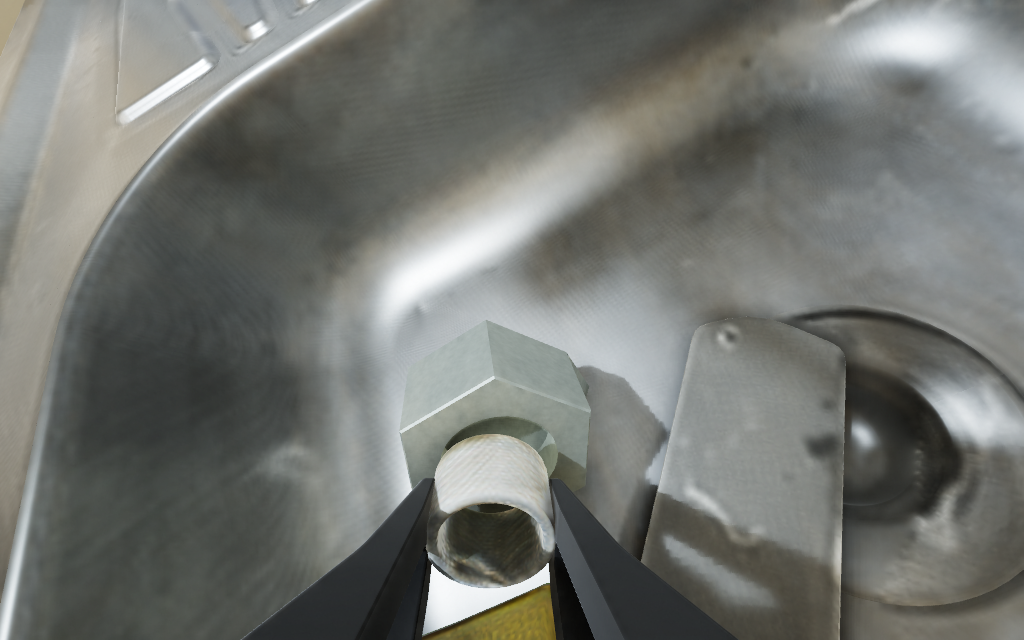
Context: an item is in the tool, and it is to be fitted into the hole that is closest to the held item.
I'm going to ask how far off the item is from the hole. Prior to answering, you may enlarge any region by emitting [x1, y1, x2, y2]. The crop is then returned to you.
[360, 310, 630, 580]
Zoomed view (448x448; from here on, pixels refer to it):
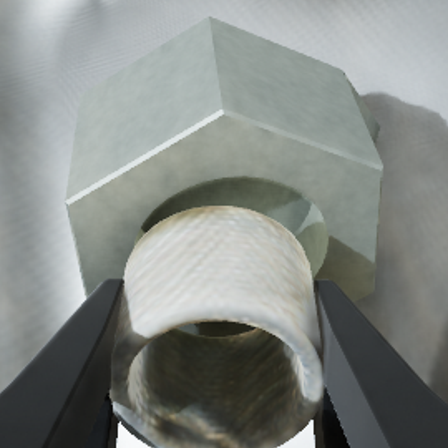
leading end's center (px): [218, 279]
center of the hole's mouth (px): [232, 252]
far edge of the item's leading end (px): [225, 347]
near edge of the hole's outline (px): [223, 177]
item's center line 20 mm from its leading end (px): [216, 389]
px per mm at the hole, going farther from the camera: 4.3
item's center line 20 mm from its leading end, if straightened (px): [230, 398]
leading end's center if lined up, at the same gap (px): [235, 276]
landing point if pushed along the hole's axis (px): [215, 255]

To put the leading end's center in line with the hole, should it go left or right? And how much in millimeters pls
right, 2.7 mm

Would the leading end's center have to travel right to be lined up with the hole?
yes

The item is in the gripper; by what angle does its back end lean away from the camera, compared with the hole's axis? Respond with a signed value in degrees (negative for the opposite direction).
-6

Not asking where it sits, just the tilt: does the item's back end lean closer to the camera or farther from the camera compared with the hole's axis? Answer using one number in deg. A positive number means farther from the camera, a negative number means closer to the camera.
-6

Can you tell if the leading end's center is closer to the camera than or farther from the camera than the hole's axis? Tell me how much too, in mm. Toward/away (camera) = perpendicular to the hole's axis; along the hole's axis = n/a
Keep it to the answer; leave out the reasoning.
farther, 0.1 mm

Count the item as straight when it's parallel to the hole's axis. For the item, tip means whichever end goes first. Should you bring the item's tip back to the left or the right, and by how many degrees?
The left, 5°

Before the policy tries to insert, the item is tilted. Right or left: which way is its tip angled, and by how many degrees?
Right, 5 degrees
